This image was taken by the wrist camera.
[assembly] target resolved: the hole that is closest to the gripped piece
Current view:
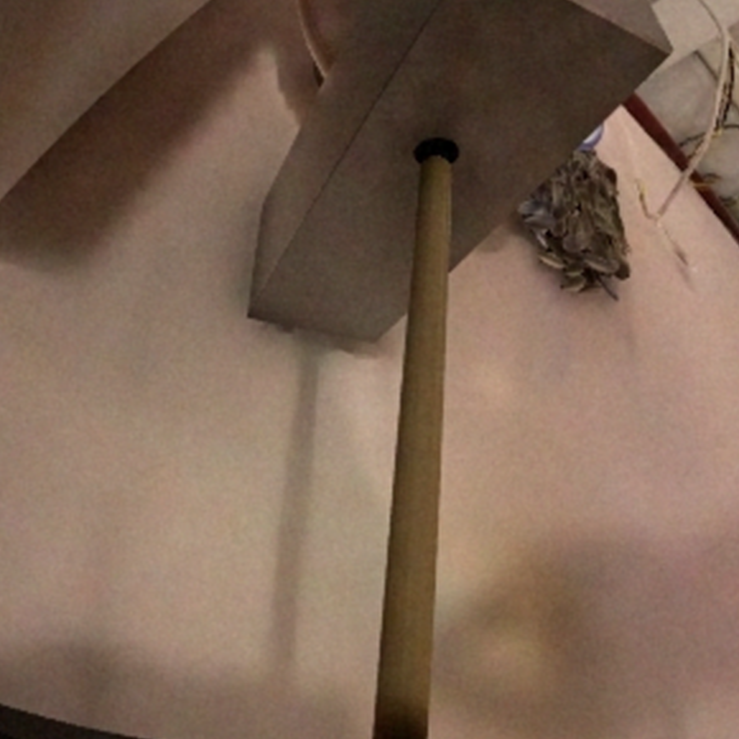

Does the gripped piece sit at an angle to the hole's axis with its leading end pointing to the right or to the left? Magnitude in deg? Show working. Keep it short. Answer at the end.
Leading end at (436, 162)
50 mm back along its center line: (419, 440)
If it were straight, that would be at (452, 438)
The difference has a component of 33.5 px to the left
At about 7.21 px/mm, that's 33.5 / 7.21 = 4.6 mm
Its back end leans asin(4.6 / 50) = 5° that way, so its leading end points to the right
Final answer: right, 5 degrees
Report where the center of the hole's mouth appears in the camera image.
(436, 153)
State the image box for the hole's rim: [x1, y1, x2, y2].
[416, 139, 457, 166]
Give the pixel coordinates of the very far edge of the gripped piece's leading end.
(436, 172)
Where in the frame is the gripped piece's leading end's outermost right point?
(451, 162)
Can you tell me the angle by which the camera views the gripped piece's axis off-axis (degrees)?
50 degrees
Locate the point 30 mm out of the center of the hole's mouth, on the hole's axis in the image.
(446, 300)
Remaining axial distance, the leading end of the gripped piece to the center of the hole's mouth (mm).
1.6 mm
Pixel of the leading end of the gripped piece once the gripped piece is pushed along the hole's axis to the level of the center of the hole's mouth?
(435, 155)
